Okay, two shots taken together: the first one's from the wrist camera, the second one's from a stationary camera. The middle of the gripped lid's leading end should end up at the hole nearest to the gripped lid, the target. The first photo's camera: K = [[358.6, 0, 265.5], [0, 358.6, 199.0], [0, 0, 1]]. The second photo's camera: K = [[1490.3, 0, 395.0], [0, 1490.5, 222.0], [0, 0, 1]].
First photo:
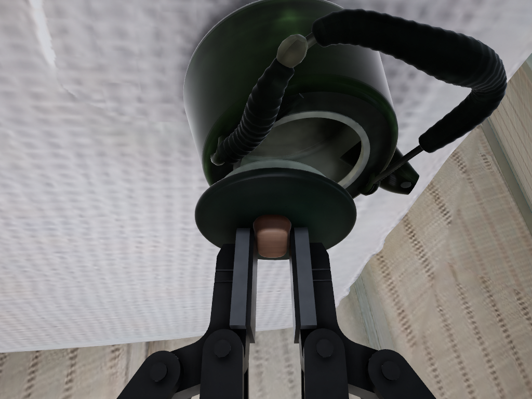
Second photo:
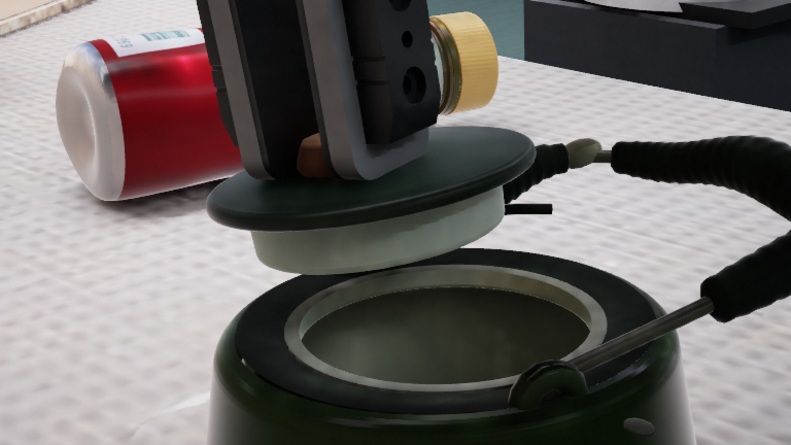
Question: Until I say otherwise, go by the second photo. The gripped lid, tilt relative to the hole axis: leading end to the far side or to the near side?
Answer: near side
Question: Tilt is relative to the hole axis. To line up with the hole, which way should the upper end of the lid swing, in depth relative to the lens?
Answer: Toward the lens
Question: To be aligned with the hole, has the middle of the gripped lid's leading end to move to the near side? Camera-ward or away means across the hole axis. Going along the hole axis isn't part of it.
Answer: yes
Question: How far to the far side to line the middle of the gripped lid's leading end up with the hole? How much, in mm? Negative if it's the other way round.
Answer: -9
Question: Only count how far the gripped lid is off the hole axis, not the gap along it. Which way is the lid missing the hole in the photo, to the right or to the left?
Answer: It's missing it to the left.
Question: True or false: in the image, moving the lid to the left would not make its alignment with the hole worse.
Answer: False
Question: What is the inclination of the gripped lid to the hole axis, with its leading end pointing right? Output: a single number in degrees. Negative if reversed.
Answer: 7
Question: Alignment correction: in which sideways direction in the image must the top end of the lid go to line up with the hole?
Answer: Right
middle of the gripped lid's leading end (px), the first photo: [275, 197]
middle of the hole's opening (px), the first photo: [302, 167]
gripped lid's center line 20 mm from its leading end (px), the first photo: [275, 240]
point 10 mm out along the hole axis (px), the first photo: [306, 184]
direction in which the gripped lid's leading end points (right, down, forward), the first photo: [0.01, -0.81, 0.59]
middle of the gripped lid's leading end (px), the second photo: [381, 235]
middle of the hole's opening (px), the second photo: [445, 320]
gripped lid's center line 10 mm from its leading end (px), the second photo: [372, 184]
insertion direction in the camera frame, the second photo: [0.04, 0.94, 0.33]
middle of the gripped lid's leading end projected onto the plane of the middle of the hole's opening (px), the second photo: [384, 305]
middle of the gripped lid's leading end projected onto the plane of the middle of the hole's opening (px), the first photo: [269, 171]
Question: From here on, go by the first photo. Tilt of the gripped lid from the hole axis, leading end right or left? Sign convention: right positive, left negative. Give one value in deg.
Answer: 9
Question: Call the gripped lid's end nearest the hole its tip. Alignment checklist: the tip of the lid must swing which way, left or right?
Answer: left
